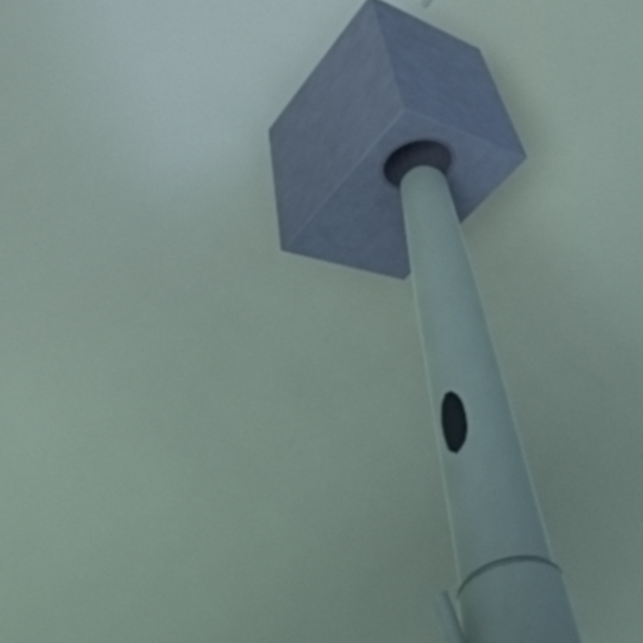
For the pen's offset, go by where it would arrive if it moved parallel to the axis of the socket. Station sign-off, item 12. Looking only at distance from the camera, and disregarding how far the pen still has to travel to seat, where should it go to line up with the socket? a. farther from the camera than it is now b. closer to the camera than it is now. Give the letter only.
b

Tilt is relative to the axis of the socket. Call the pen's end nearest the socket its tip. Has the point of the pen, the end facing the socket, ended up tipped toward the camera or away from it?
Away from it

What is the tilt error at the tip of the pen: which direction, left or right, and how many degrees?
Right, 3°
